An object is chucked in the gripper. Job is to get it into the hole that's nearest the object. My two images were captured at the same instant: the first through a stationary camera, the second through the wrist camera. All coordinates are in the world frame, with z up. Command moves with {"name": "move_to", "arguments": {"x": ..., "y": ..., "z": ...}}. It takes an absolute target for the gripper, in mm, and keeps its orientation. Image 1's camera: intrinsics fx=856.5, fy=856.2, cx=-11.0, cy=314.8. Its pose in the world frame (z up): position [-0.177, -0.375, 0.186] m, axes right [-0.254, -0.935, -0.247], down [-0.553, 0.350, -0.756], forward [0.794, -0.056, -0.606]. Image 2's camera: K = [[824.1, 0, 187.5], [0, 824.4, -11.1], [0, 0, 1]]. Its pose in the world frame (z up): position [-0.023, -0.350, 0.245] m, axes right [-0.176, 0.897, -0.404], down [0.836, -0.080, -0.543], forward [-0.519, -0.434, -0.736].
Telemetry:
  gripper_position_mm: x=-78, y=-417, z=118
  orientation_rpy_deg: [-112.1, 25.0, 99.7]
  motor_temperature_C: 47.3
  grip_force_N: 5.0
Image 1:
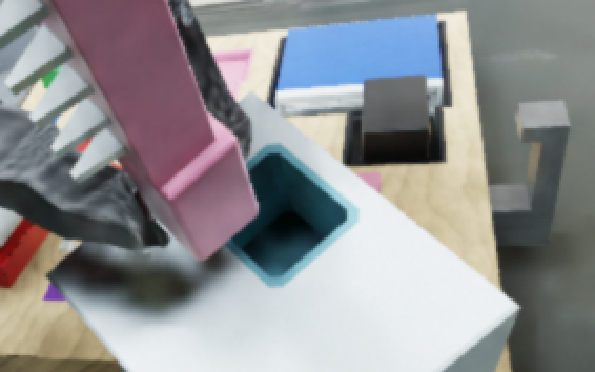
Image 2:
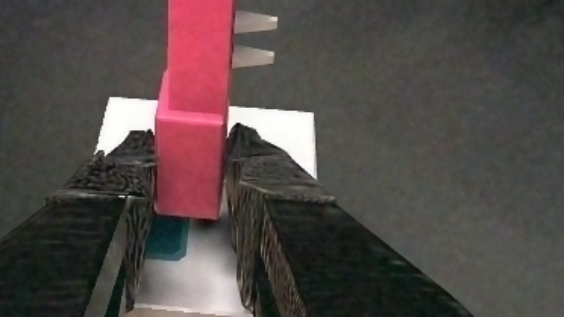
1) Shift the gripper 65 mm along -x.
{"name": "move_to", "arguments": {"x": -143, "y": -417, "z": 118}}

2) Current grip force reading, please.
5.0 N
